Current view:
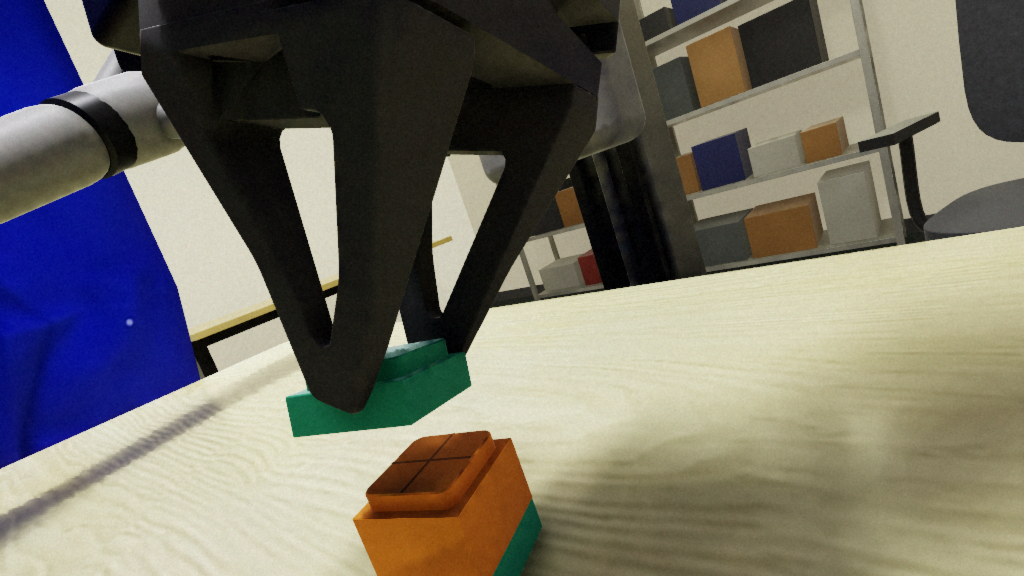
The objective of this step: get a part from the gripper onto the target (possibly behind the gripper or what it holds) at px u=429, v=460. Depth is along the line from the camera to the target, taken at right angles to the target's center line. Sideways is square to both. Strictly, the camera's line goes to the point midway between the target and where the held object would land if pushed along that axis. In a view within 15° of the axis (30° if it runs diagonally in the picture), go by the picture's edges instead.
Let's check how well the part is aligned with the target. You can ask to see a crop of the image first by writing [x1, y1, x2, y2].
[200, 236, 540, 576]
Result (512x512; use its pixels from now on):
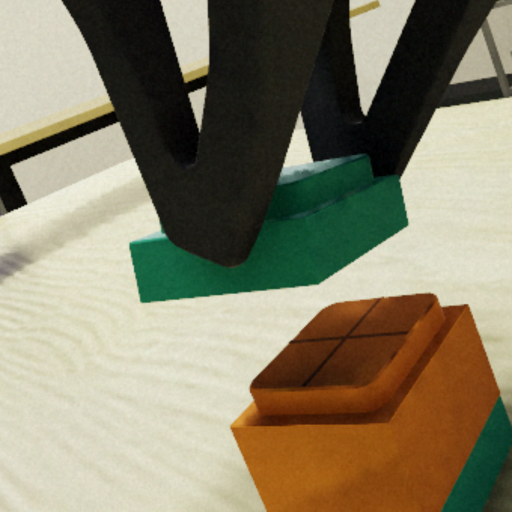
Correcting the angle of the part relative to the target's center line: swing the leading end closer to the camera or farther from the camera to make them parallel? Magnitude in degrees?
Farther, 7°
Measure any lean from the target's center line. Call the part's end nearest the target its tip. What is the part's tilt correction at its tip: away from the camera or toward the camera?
The tip needs 7° away from the camera.
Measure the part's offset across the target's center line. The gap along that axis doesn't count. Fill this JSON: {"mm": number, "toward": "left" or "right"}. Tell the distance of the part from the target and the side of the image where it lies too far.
{"mm": 4, "toward": "left"}
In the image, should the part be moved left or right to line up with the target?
Right
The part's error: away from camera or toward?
Toward the camera.
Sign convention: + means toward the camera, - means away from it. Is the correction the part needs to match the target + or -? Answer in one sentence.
The correction is -.
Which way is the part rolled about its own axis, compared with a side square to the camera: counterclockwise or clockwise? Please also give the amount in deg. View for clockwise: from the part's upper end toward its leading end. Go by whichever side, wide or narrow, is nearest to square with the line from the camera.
Clockwise, 36°
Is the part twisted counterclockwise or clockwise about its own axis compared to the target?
Counterclockwise
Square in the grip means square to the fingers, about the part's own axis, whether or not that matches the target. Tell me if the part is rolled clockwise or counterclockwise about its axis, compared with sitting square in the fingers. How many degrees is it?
Counterclockwise, 12°
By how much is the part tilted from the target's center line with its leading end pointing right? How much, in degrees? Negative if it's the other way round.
-10
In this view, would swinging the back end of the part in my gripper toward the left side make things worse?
No
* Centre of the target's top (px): [345, 337]
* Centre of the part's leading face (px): [285, 261]
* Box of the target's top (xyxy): [238, 288, 443, 391]
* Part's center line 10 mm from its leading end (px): [273, 202]
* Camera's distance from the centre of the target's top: 13.8 cm
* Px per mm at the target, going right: 6.0
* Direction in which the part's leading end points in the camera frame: [0.20, 0.98, 0.01]
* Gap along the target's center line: 17 mm
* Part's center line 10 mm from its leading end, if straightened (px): [263, 206]
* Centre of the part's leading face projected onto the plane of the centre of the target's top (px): [322, 353]
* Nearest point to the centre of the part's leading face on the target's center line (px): [309, 247]
